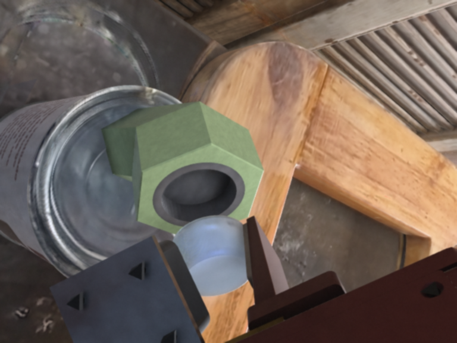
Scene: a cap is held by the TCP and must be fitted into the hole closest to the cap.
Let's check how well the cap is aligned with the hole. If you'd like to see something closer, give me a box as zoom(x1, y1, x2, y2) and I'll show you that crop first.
zoom(70, 150, 260, 340)
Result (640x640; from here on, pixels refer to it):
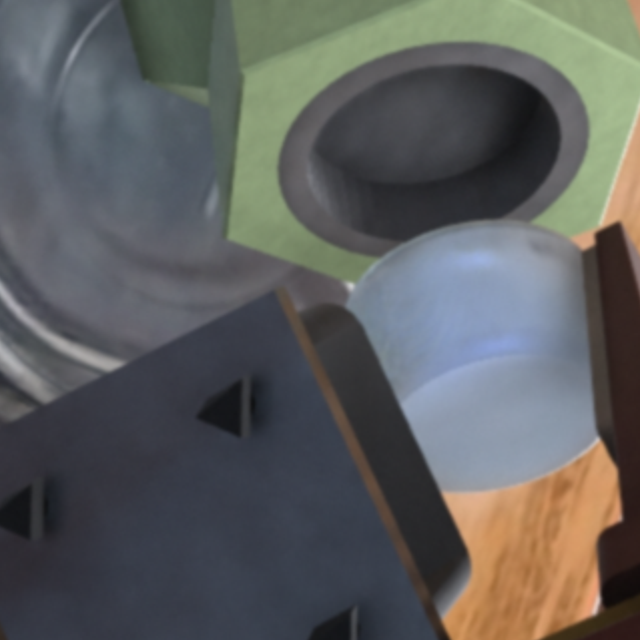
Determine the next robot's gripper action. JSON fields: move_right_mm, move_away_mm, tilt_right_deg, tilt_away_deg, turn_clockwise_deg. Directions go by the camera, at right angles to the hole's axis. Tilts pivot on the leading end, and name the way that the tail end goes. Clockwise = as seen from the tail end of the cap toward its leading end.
{"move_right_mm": 0.0, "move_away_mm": -5.4, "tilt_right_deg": 0, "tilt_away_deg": 1, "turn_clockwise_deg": 0}
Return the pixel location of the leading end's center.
(470, 305)
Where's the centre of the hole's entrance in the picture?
(436, 157)
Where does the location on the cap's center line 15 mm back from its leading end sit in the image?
(494, 408)
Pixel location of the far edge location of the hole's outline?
(454, 236)
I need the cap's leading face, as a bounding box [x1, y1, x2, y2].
[342, 219, 595, 383]
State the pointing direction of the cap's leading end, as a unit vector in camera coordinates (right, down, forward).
[-0.21, -0.68, 0.70]
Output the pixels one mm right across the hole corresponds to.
7.9
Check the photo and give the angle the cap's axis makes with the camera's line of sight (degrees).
53°
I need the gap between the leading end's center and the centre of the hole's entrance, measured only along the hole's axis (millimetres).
19.9 mm
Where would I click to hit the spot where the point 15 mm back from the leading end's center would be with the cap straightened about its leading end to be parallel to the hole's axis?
(494, 409)
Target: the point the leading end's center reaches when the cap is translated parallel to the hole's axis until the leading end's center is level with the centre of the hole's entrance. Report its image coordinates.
(442, 184)
